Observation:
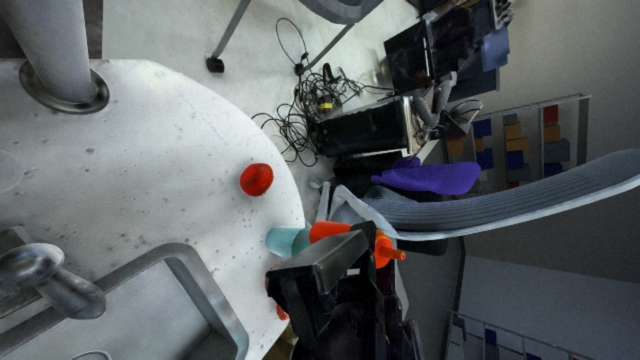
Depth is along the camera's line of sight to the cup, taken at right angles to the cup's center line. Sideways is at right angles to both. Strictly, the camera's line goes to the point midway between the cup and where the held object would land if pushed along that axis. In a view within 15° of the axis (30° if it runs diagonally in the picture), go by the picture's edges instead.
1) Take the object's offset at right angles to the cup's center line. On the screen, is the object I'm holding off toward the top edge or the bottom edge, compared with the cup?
top
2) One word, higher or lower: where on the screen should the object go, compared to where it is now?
lower
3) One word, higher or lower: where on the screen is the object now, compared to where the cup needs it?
higher
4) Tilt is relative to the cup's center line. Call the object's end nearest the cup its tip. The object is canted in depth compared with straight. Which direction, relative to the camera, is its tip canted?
Away from the camera
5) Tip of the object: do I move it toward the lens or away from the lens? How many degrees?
Toward the lens, 15.1°
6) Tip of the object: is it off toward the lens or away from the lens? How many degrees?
Away from the lens, 15.1°
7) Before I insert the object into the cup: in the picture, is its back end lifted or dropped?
Dropped
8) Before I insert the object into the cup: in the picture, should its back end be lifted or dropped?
Lifted
